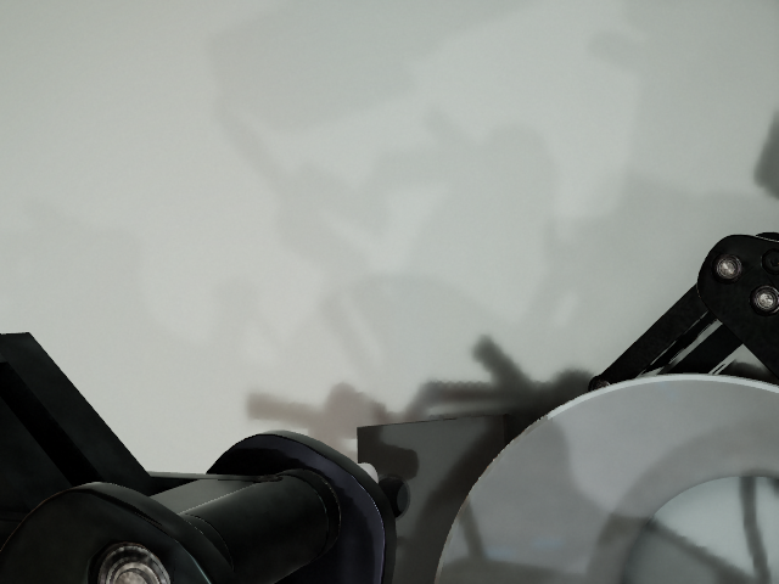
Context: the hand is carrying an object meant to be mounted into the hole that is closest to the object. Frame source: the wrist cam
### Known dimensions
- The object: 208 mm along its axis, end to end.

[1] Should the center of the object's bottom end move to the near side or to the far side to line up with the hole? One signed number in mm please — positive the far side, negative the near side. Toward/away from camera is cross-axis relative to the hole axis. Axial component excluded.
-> 9
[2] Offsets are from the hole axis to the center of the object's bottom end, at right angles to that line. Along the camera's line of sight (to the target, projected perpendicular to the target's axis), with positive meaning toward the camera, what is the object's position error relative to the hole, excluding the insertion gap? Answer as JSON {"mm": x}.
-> {"mm": 9}
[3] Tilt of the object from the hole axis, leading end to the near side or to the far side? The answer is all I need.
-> Near side
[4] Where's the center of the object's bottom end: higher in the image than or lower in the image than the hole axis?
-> Higher
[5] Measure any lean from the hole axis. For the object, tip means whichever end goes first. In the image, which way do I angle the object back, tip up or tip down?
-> Tip down
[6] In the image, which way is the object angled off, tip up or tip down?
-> Tip up
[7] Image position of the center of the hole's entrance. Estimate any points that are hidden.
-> (390, 498)
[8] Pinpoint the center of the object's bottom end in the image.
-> (364, 480)
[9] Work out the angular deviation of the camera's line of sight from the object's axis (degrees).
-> 38°
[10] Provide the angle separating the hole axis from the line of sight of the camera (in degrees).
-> 28°
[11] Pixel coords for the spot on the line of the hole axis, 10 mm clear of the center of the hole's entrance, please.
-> (370, 497)
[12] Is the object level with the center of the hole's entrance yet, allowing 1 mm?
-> No
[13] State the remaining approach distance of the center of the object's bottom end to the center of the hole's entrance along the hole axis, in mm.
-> 29 mm
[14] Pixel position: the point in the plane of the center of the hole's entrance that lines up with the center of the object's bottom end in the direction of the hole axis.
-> (422, 486)
